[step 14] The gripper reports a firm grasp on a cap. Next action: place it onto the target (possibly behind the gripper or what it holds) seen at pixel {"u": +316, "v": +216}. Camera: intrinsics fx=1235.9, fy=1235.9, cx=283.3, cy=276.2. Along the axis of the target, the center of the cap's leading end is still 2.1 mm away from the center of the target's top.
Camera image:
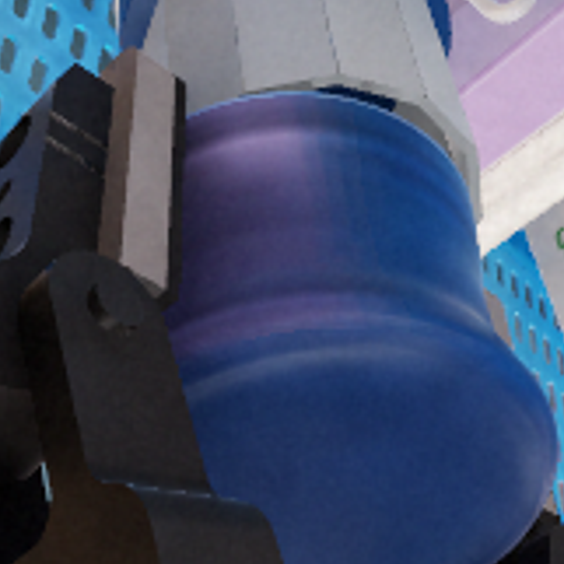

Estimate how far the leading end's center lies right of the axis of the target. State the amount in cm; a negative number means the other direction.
-0.5
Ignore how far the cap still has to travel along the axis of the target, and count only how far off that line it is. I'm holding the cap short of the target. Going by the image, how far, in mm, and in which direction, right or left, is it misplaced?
5 mm, left
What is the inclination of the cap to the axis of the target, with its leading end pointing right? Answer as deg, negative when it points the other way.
+1
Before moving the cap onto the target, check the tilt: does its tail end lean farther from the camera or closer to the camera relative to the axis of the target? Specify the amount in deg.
1 degree closer
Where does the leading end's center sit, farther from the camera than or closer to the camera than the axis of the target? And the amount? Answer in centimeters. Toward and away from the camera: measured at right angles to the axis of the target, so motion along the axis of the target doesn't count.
0.3 cm farther
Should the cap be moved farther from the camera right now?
No
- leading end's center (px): x=281, y=253
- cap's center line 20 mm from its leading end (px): x=297, y=376
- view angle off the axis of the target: 42 degrees
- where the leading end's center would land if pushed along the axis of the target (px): x=279, y=242
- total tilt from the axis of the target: 1 degree
